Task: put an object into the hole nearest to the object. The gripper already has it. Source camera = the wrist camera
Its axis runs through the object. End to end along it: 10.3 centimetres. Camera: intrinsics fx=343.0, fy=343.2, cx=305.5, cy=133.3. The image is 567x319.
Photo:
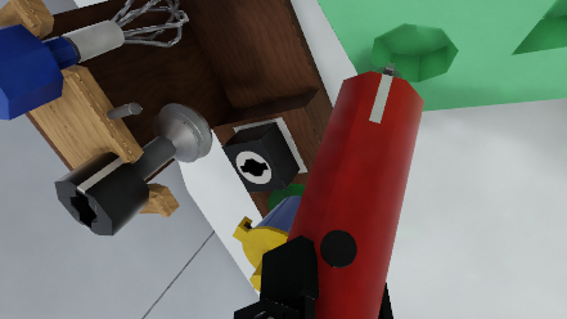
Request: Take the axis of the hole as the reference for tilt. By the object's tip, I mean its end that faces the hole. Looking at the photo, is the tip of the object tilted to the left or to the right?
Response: To the right.
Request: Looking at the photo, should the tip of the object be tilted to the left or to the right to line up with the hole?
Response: To the left.
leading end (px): [388, 72]
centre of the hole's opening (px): [411, 55]
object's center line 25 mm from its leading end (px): [374, 118]
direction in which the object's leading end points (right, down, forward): [0.32, -0.84, 0.43]
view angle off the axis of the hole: 47 deg
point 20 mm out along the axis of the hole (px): [408, 91]
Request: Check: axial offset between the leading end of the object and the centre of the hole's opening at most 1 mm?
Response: no
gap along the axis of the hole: 0.0098 m
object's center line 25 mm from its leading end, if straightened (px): [382, 119]
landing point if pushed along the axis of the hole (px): [390, 55]
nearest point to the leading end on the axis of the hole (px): [410, 72]
